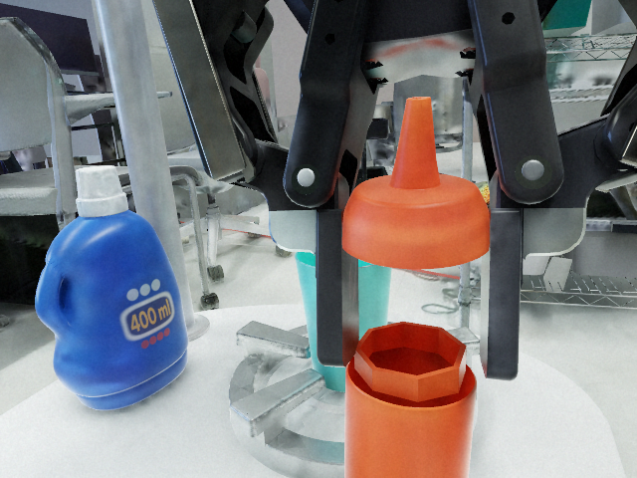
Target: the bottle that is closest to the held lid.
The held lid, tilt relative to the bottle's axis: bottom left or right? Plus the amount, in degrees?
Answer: right, 1°

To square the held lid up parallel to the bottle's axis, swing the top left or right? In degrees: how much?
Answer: right, 1°

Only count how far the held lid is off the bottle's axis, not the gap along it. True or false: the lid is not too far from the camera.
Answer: True

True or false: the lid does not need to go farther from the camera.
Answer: False

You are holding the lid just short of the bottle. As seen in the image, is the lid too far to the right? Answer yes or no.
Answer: Yes

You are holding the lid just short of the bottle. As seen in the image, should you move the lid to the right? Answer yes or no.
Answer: No

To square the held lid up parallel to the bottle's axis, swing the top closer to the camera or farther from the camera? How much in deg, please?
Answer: farther, 6°

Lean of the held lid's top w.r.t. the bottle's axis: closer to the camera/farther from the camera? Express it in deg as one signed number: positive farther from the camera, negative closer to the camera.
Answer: -6
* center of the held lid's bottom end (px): [413, 238]
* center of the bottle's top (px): [409, 346]
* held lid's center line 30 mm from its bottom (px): [412, 109]
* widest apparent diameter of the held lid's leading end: 152 px
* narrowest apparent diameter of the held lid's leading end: 58 px
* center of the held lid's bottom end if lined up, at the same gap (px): [409, 234]
